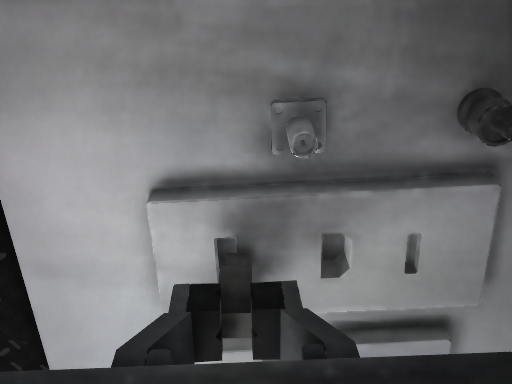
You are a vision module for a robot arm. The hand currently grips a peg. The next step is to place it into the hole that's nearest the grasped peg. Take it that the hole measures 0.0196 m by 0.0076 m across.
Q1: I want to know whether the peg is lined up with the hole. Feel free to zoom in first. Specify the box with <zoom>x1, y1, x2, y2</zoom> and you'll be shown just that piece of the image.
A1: <zoom>140, 190, 300, 350</zoom>
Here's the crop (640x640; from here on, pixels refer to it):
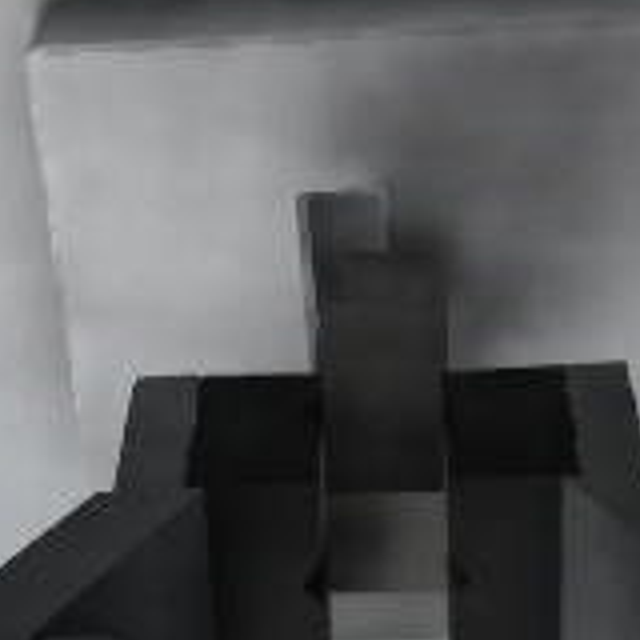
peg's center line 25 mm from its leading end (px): [386, 538]

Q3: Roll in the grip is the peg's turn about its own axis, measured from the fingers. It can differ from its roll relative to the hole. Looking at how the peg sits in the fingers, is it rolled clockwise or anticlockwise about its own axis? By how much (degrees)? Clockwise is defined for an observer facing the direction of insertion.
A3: clockwise, 1 degree
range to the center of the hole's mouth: 18.3 cm
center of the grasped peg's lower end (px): [388, 339]

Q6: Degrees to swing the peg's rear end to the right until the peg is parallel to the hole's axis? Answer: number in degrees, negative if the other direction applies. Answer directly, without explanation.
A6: 0

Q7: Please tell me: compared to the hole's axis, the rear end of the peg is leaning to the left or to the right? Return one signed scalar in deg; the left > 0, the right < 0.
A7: 0

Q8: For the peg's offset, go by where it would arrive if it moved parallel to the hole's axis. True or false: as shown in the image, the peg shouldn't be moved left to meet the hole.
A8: False

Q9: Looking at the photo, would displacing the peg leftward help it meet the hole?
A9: Yes

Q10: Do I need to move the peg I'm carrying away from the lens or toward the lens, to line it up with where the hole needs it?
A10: I need to move it toward the lens.

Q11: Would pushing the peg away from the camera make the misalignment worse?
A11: Yes
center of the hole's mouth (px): [347, 287]

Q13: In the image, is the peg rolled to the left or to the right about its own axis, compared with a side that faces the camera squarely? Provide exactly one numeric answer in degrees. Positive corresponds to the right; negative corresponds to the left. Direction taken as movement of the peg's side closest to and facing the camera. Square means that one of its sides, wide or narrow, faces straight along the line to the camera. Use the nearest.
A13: -1
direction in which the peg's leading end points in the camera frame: [-0.03, -0.46, 0.89]
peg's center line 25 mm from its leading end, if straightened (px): [387, 534]
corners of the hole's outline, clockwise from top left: [295, 192], [385, 188], [397, 378], [311, 382]
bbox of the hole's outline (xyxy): [295, 188, 397, 382]
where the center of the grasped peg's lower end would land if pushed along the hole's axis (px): [388, 321]
